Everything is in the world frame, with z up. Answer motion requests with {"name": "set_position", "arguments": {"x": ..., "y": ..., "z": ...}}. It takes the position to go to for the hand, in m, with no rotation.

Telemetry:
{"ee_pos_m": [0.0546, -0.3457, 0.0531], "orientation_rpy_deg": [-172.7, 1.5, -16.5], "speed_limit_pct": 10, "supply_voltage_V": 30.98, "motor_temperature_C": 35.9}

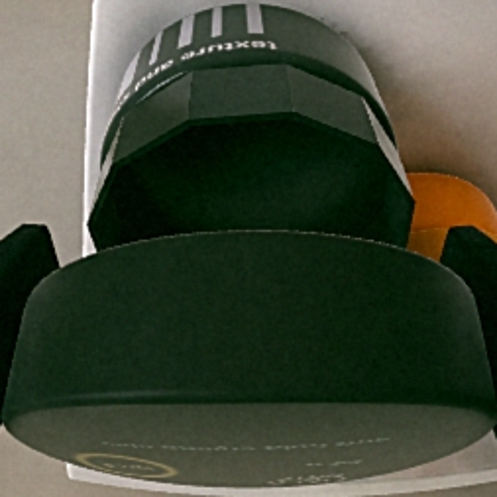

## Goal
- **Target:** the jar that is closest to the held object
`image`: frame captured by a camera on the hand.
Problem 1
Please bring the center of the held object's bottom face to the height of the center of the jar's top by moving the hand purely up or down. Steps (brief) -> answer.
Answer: Now at [0.0546, -0.3457, 0.0531]
Move by [0.0000, 0.0000, -0.0253]
x: 0.0546 + 0.0000 = 0.0546
y: -0.3457 + 0.0000 = -0.3457
z: 0.0531 - 0.0253 = 0.0278
=> {"name": "set_position", "arguments": {"x": 0.0546, "y": -0.3457, "z": 0.0278}}
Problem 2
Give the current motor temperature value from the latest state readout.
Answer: 35.9 C
